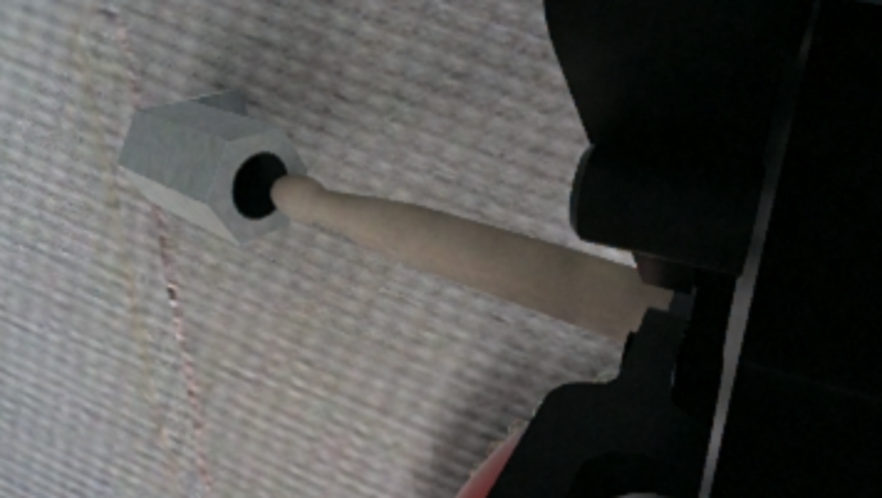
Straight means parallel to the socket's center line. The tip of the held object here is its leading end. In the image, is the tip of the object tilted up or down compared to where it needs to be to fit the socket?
down
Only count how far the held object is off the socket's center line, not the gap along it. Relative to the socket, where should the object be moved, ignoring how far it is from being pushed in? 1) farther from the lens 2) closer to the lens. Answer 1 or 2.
2
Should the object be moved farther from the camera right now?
No
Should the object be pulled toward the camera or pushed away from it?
pulled
